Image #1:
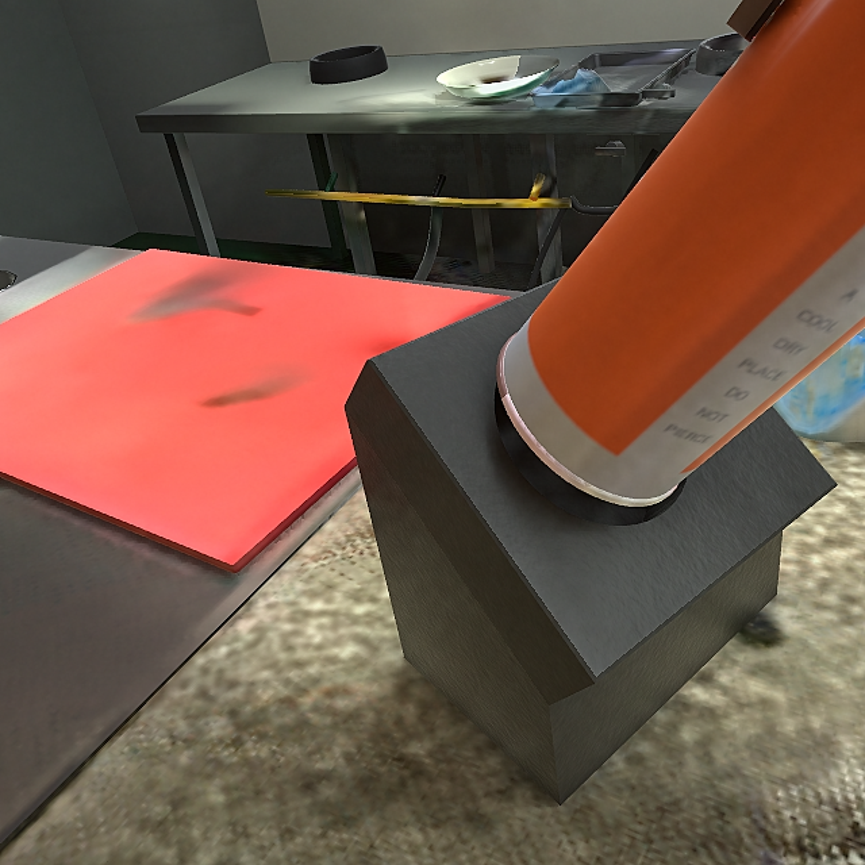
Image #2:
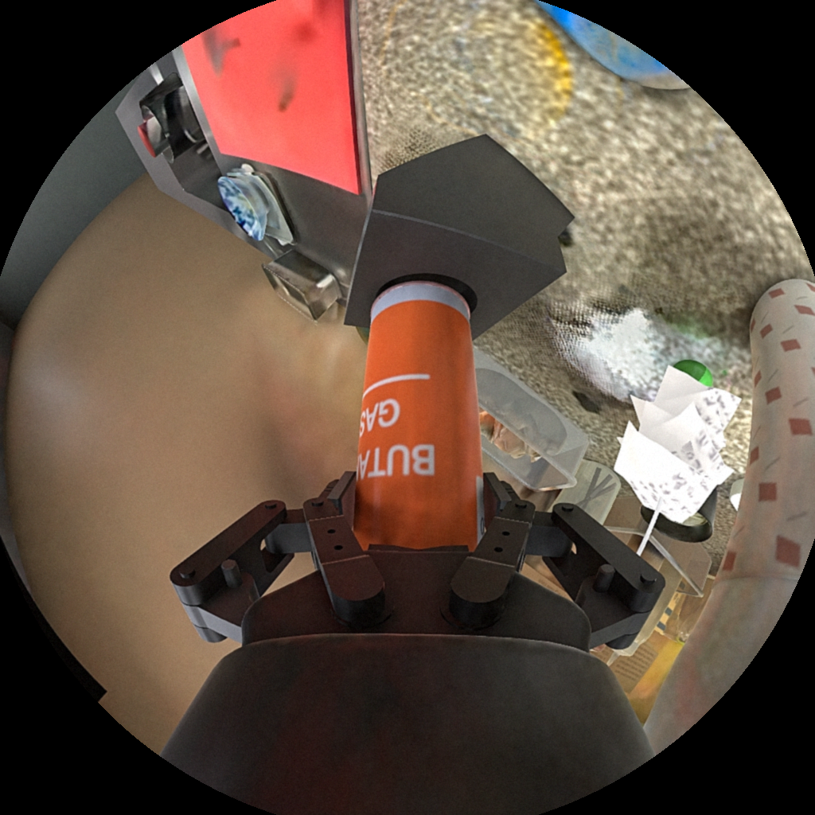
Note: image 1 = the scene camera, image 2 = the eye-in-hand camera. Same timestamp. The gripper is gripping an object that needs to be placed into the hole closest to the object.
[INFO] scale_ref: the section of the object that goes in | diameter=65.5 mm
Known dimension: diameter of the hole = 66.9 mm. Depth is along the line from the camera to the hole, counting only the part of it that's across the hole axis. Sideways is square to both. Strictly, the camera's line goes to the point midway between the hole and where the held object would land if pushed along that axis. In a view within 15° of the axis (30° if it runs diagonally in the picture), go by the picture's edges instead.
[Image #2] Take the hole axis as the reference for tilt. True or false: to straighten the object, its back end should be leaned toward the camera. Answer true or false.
false

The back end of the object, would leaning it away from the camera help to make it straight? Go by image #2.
Yes

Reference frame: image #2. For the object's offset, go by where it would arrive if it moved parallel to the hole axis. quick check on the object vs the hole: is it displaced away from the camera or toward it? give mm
away from the camera, 5 mm

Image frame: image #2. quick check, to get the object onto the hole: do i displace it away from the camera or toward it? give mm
toward the camera, 5 mm

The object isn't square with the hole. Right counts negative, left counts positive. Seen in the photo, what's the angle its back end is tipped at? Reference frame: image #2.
-2°

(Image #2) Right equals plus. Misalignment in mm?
-4 mm
